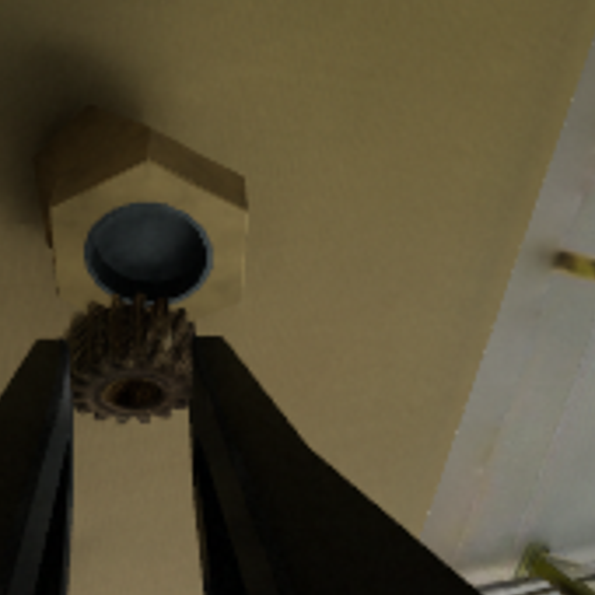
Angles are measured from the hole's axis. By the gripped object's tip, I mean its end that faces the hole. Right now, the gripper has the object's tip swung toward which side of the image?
Left

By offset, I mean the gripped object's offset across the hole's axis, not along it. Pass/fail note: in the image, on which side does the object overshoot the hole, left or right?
Left

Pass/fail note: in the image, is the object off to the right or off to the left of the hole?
Off to the left

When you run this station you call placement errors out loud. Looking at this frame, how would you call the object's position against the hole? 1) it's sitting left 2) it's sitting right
1

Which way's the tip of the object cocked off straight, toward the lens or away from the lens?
Toward
